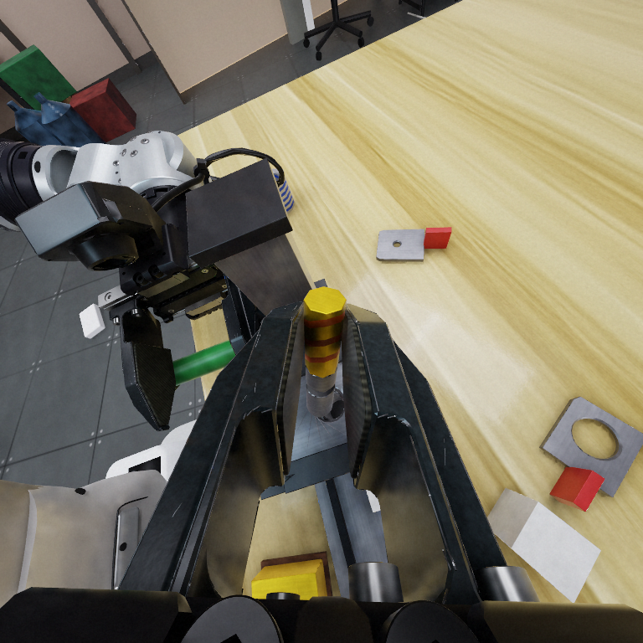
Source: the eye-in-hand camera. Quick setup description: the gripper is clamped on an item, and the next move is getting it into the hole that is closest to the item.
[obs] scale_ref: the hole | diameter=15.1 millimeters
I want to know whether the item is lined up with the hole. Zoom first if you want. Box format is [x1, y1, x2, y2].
[230, 350, 360, 480]
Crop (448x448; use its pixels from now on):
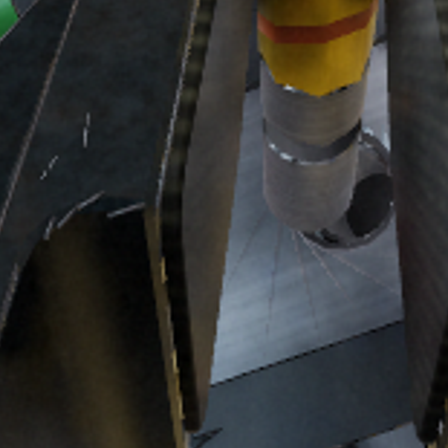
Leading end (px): (307, 196)
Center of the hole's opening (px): (340, 187)
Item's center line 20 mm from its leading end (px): (311, 119)
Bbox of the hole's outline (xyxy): [286, 130, 396, 247]
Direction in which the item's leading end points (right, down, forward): [-0.03, 0.71, 0.71]

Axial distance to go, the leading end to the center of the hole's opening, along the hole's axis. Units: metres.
Can't tell exactly when looking along the axis: probably 0.0000 to 0.0110 m. A side view would settle it.
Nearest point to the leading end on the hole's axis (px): (329, 180)
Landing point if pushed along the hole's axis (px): (320, 202)

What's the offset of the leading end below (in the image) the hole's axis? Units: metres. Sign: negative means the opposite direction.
0.0020

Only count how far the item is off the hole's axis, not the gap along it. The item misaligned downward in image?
Yes

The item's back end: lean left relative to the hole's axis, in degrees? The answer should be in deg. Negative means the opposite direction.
-14

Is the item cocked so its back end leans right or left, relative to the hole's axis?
Right

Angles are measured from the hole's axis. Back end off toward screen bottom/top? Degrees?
Toward screen top, 20°
